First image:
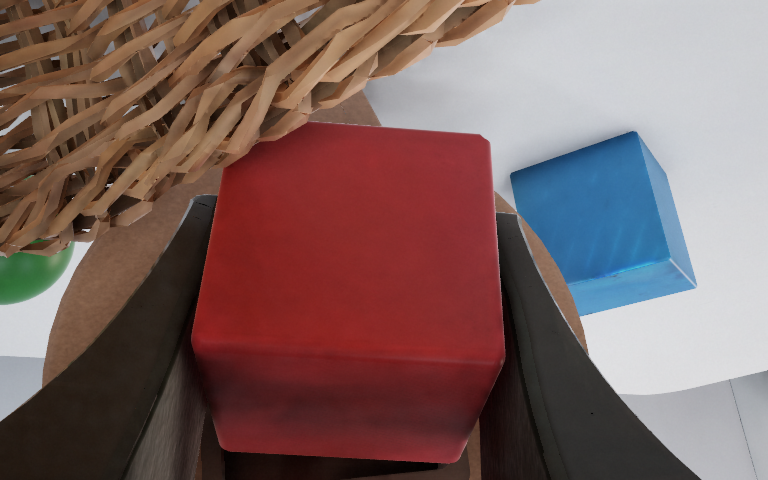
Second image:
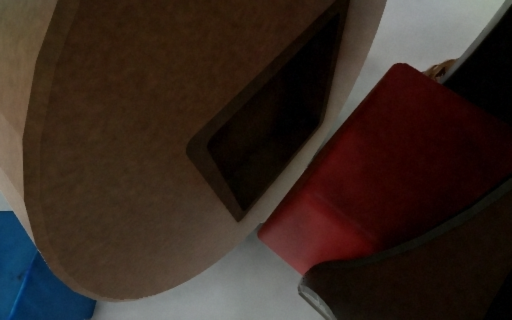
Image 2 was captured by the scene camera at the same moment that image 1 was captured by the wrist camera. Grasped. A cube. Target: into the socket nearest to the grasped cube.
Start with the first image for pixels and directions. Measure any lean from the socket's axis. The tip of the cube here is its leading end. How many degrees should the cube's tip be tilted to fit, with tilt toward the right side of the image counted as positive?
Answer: -2°
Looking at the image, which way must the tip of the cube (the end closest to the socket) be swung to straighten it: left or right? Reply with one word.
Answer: left
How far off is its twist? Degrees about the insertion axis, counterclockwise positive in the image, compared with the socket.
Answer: -9
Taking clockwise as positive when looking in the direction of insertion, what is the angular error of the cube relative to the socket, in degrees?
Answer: 9°
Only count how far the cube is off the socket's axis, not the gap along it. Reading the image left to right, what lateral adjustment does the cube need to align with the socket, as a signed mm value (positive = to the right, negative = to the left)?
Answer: -3 mm
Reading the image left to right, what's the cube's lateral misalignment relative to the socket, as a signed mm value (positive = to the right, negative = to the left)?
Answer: +3 mm
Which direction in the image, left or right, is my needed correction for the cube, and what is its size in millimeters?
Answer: Left, 3 mm
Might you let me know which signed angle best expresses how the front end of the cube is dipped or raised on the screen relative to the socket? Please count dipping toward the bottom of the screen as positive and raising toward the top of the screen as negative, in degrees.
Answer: +13°
